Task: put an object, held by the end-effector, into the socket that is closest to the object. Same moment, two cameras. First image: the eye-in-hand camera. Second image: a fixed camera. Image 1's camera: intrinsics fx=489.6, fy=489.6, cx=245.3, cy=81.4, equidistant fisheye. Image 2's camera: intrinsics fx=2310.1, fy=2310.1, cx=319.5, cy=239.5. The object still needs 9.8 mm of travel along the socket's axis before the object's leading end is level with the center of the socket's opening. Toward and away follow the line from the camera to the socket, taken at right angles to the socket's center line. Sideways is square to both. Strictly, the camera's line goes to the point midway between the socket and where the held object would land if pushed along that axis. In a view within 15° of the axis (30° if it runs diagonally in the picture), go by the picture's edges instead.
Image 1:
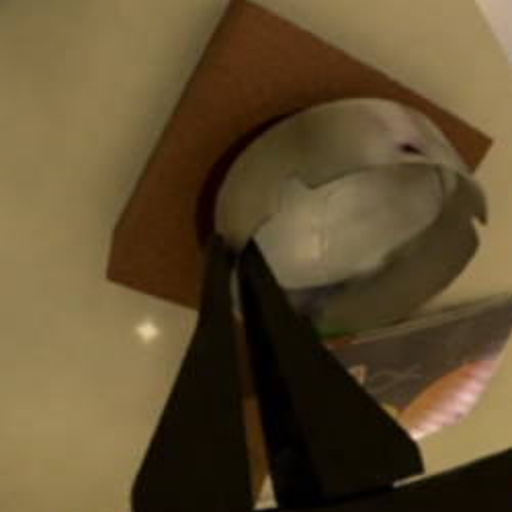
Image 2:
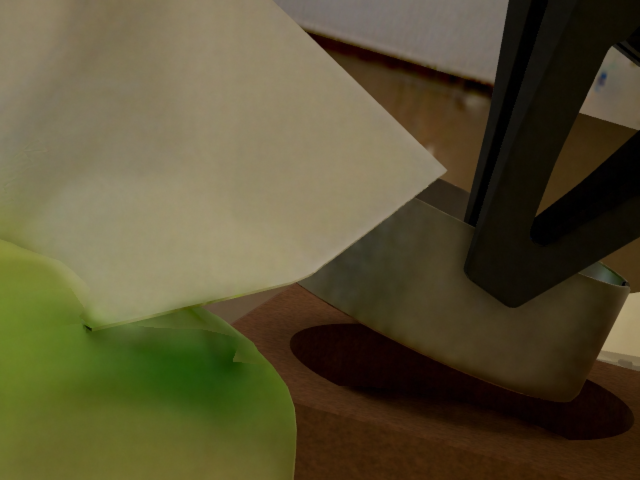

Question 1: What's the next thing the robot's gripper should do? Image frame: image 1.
Tilt the object's back end 7° right and 12° toward the camera, pivoting on its leading end. Move the object 11 mm left and 7 mm away from the camera. Then slide it straight in.
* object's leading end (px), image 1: (336, 199)
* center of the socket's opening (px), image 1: (310, 216)
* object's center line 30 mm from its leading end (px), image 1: (364, 267)
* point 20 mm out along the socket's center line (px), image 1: (326, 247)
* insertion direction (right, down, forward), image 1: [-0.15, -0.27, 0.95]
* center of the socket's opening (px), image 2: (461, 378)
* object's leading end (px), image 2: (417, 324)
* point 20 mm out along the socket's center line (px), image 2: (480, 297)
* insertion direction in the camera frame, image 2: [-0.21, 0.96, 0.20]
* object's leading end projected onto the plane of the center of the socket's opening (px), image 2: (408, 364)
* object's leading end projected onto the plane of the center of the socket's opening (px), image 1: (327, 186)
